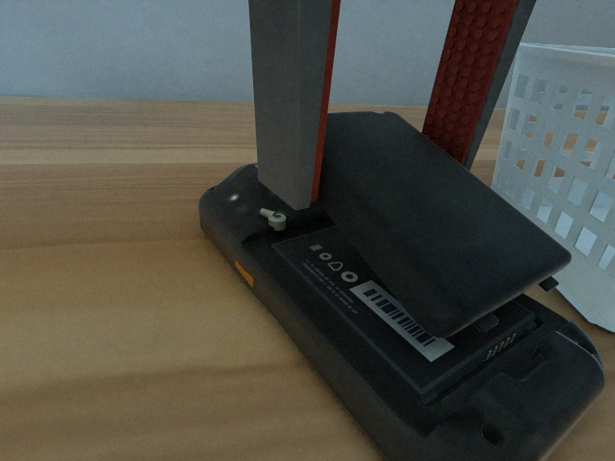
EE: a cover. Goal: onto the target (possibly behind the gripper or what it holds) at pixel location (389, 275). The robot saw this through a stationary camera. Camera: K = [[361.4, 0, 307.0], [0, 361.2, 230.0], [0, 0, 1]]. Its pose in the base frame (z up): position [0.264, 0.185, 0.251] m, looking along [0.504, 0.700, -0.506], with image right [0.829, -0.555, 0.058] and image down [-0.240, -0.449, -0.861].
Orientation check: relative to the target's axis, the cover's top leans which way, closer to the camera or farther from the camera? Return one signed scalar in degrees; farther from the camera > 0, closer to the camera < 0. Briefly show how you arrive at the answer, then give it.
If it were straight, the cover would be seen about 67° from end-on
It's seen about 59° from end-on
Its top leans 67 - 59 = 8° closer to the camera, so its leading end points farther from the camera
Answer: -8
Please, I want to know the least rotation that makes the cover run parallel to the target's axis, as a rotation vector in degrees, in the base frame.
[-17, -2, 0]
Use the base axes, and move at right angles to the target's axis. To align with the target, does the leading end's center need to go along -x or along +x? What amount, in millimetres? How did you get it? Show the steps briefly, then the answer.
Move right ≈ -1.0 mm, along [0.61, -0.79, 0.00]
Move farther from the camera ≈ -10.9 mm, along [0.79, 0.61, 0.00]
x: -1.0 × 0.61 + -10.9 × 0.79 = -9.2 mm
Answer: -x, 9.2 mm
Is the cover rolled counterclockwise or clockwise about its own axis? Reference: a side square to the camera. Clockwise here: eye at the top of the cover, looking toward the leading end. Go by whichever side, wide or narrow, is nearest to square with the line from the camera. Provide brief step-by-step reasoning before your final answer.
Across its leading end, its midline runs from [334, 125] to [523, 307]
Square to the camera, that would run from [294, 137] to [544, 269]
So it's rolled about 29° clockwise
Answer: clockwise
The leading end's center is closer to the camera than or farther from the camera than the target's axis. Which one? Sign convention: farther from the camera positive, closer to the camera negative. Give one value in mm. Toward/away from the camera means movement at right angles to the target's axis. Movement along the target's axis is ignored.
10.9
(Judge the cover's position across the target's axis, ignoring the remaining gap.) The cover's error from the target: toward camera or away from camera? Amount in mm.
Away from camera, 10.9 mm.
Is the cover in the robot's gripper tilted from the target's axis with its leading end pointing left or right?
left
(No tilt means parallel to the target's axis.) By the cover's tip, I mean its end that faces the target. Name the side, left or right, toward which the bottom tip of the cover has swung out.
left
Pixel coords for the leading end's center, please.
[409, 198]
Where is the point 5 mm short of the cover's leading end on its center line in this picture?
[416, 186]
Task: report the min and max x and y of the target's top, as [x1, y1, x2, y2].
[267, 213, 539, 397]
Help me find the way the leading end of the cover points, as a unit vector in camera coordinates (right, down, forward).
[-0.25, 0.70, 0.67]
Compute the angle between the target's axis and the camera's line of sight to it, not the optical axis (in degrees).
54 degrees
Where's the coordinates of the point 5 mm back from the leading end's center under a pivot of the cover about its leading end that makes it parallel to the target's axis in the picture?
[413, 184]
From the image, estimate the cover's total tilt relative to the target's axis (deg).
17 degrees
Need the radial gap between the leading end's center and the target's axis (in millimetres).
10.9 mm
